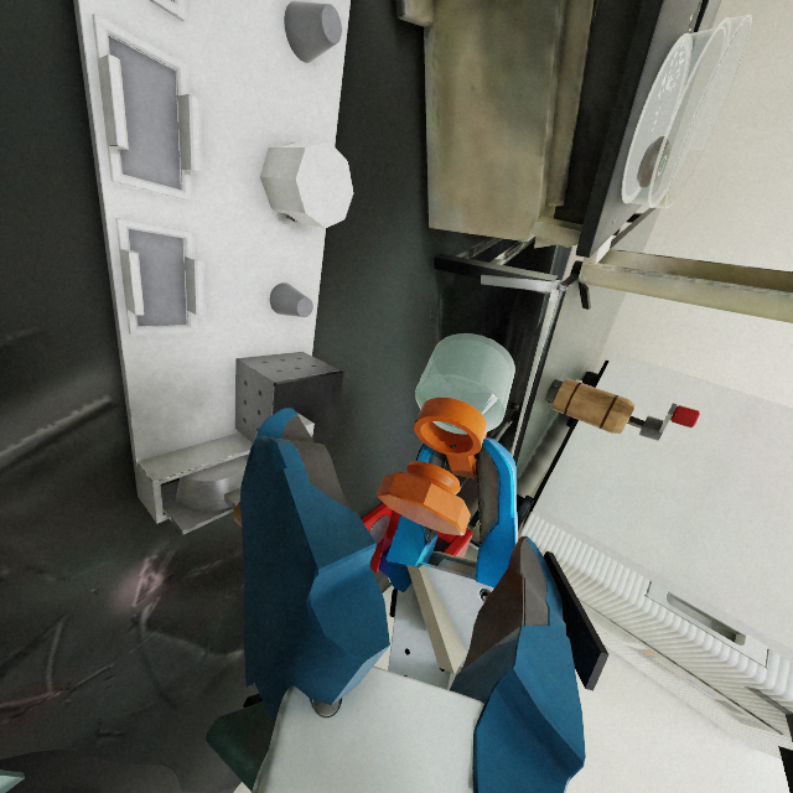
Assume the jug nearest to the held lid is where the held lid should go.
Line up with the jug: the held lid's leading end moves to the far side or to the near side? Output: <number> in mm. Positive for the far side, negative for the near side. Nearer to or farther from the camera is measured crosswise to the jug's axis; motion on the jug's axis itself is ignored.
2.0
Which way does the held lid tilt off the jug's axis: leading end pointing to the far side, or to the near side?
near side
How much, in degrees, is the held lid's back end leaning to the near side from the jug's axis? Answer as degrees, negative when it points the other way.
-6
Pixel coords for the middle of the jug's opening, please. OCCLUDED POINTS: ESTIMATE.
x=446, y=437
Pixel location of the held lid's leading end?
x=434, y=473
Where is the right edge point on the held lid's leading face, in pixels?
x=460, y=484
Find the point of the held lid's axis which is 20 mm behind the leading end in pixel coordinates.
x=420, y=509
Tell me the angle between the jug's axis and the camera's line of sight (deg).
60°
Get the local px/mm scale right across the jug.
1.8
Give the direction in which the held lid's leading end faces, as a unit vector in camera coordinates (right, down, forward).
[0.40, -0.79, 0.46]
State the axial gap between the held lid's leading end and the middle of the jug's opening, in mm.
24.3 mm
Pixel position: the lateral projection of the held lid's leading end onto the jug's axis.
x=433, y=474
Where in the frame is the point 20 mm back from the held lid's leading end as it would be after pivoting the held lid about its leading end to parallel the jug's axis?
x=422, y=509
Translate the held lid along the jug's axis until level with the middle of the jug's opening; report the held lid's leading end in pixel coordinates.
x=447, y=436
